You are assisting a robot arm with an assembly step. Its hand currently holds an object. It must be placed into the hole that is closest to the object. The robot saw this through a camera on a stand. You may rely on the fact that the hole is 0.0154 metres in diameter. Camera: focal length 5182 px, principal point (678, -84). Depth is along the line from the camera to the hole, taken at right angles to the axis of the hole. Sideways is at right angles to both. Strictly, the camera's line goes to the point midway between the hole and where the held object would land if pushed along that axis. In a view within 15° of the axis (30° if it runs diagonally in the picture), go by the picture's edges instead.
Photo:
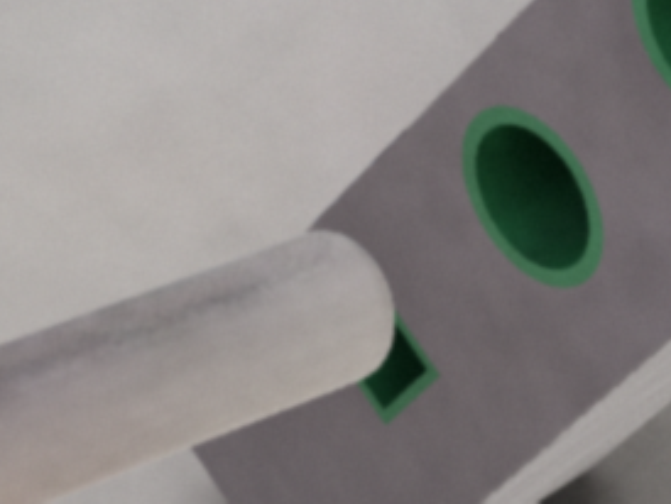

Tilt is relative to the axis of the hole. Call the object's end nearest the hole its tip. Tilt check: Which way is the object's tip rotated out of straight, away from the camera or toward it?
The tip is rotated 5° away from the camera.

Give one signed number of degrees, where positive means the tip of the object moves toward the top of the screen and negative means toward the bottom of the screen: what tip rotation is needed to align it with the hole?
8

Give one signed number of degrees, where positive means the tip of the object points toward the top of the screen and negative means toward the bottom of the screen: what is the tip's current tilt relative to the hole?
-8

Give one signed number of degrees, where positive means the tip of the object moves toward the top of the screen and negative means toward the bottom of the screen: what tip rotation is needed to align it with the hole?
8

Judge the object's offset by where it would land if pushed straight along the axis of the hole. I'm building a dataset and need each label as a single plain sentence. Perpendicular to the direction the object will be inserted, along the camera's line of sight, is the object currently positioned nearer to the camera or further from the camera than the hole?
It is positioned nearer to the camera.

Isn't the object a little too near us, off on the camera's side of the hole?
Yes
